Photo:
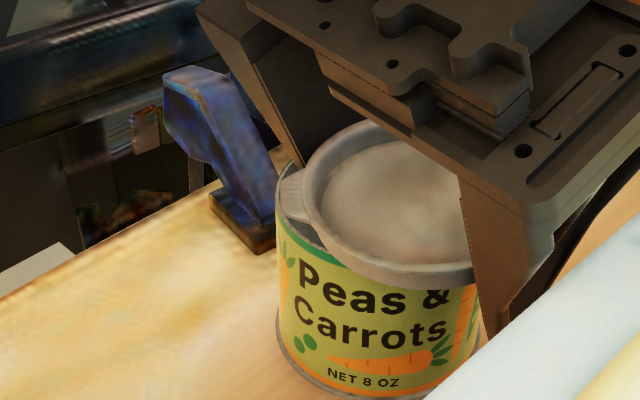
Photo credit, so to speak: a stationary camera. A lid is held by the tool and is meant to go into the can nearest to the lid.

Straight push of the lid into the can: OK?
No. Swing the lid's tail end 2.6° to the right and 3.7° away from the viewer, pivoting on its leading end. Move the lid 11.0 mm to the left and 14.7 mm away from the viewer. Then slide it straight in.

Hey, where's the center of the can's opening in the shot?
(385, 191)

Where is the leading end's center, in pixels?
(423, 209)

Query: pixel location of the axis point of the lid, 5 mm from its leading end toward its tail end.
(424, 195)

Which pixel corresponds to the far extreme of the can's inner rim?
(391, 133)

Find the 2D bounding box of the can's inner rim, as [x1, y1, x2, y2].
[279, 133, 492, 261]

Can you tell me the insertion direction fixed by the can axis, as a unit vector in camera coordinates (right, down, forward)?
[0.00, 0.79, 0.61]

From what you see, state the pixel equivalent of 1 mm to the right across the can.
3.5

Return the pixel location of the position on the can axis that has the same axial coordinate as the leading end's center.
(386, 175)

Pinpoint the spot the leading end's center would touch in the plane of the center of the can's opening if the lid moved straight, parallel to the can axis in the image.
(422, 226)
